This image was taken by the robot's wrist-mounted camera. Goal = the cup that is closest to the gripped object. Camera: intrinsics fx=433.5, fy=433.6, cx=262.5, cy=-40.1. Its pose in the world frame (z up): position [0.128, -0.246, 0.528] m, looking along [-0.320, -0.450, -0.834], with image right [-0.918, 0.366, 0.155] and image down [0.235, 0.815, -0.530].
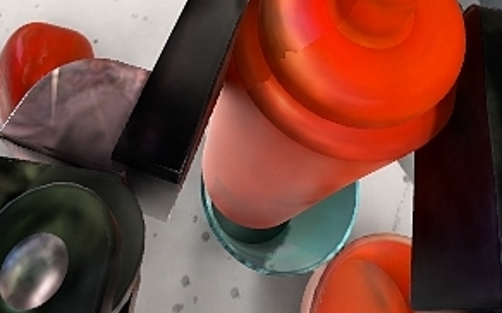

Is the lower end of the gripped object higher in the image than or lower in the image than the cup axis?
higher
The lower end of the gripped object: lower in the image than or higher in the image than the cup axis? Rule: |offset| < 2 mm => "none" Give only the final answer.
higher
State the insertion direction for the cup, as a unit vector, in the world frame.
[0.00, 0.00, -1.00]
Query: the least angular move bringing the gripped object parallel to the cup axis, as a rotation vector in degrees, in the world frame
[0, 1, 0]
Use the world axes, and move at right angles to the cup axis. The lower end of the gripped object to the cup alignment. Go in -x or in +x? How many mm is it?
-x, 5.3 mm
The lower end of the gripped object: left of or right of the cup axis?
left
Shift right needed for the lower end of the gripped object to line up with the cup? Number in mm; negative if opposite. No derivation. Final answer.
7.3
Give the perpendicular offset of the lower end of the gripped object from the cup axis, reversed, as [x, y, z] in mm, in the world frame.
[-5.3, 6.7, 0.0]
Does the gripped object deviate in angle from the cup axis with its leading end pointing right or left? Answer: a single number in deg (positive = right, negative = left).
-1
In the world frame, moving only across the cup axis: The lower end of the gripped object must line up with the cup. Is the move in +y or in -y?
+y
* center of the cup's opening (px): [282, 179]
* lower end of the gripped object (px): [259, 162]
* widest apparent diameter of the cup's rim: 169 px
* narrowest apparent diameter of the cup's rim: 149 px
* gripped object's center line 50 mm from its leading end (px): [297, 127]
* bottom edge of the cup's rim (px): [284, 274]
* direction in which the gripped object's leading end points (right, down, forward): [-0.17, 0.53, 0.83]
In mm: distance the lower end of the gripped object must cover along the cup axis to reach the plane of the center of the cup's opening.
Can't tell exactly from nearly end-on: roughly 0 to 8 mm. A side view would help.
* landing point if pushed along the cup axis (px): [257, 163]
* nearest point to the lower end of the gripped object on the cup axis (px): [283, 178]
